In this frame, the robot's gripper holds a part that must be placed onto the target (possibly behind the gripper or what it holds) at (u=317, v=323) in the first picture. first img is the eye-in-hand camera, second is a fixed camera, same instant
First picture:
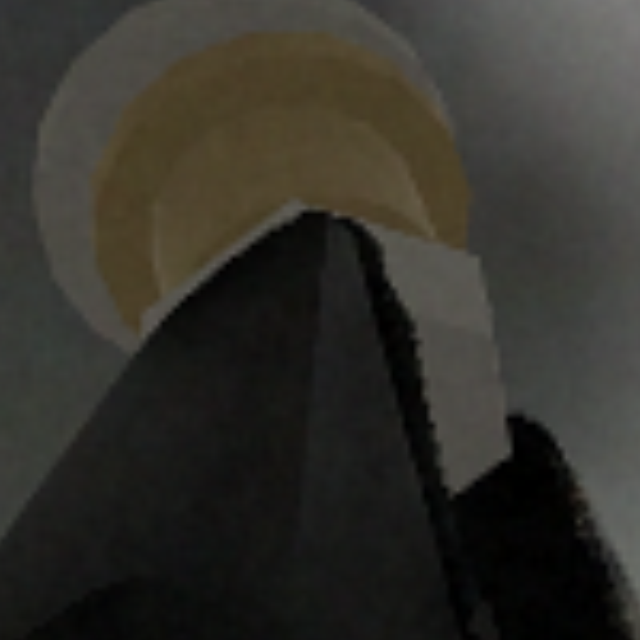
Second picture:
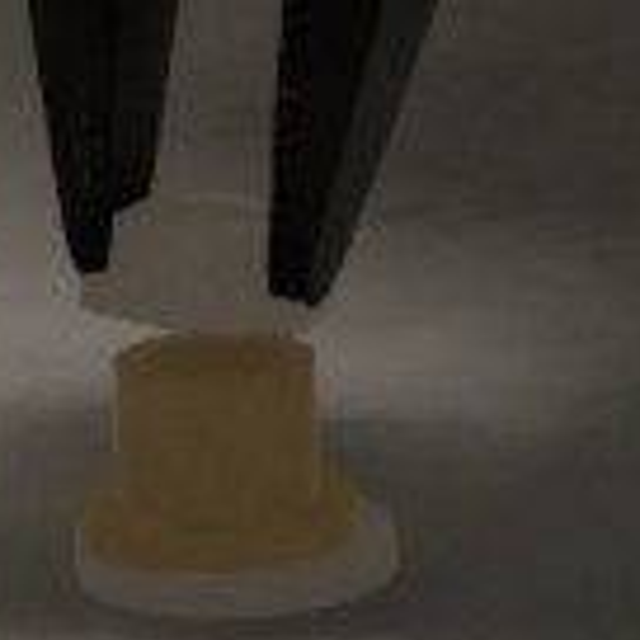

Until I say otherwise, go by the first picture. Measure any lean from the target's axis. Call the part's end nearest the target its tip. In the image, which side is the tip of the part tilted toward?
Right
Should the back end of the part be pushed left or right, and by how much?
Right, 8°
